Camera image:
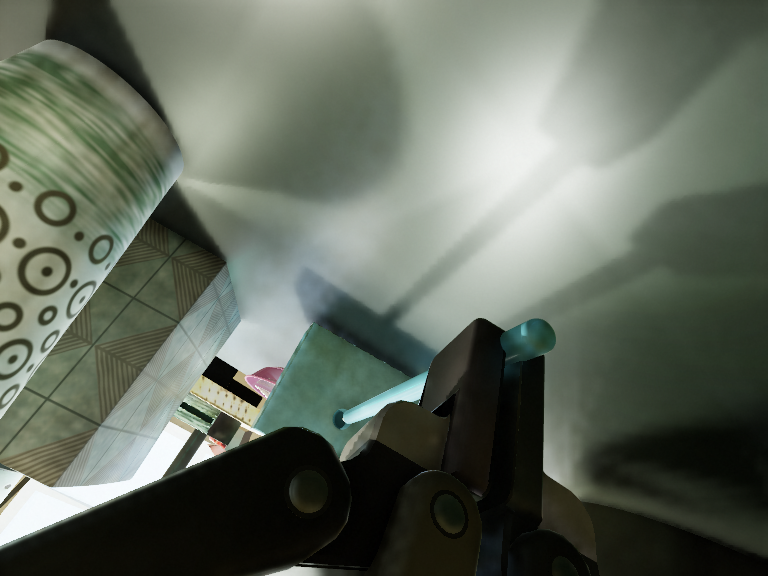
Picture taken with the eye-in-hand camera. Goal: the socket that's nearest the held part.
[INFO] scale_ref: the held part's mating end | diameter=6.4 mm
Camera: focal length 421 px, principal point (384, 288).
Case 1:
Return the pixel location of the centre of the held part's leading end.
(343, 419)

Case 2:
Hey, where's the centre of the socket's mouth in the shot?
(342, 419)

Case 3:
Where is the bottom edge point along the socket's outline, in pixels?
(341, 429)

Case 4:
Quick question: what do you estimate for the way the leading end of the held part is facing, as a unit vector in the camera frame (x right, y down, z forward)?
[-0.30, 0.37, 0.88]

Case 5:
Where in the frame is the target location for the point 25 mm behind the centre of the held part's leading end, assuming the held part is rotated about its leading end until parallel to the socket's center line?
(356, 417)

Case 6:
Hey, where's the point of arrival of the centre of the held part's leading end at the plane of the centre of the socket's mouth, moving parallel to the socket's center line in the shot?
(343, 419)

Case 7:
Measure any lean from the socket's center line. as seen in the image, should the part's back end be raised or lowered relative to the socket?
it should be lowered.

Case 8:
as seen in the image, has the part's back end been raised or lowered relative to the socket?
it's been raised.

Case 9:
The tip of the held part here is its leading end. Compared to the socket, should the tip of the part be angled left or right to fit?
Left.

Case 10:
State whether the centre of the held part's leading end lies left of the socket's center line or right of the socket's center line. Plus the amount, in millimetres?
0.5 mm right

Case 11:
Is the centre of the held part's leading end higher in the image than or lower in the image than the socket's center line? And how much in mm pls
0.2 mm lower
